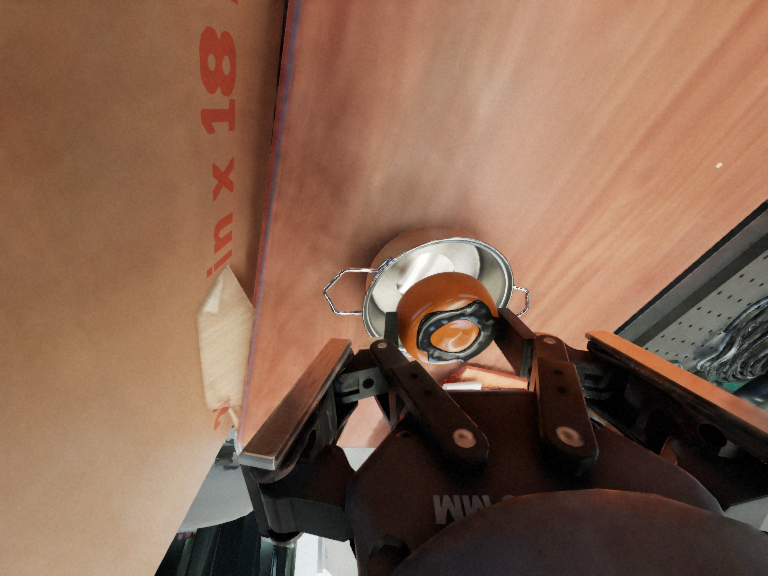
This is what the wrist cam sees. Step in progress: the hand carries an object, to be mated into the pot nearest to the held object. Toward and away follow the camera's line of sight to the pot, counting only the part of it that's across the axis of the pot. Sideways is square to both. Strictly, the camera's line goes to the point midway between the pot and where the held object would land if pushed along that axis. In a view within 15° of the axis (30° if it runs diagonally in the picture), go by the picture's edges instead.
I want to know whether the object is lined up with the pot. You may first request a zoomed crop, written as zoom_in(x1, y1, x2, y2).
zoom_in(330, 140, 610, 420)
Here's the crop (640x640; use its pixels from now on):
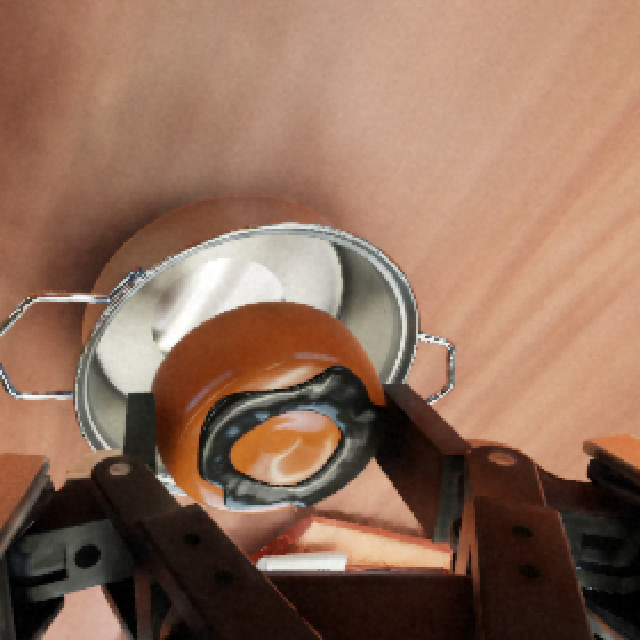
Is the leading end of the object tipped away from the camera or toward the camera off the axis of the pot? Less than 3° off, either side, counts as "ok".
ok
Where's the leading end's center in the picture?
[249, 382]
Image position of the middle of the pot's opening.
[248, 383]
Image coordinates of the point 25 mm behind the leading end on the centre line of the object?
[280, 448]
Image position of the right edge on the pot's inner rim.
[414, 310]
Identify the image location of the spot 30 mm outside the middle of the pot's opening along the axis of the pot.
[286, 464]
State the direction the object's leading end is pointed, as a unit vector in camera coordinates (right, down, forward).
[-0.15, -0.60, 0.79]
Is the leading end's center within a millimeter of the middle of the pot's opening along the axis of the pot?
yes
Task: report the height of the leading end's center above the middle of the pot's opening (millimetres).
0.3 mm
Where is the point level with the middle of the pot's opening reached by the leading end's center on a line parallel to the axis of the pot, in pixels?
[249, 382]
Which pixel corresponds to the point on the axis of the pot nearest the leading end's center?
[248, 383]
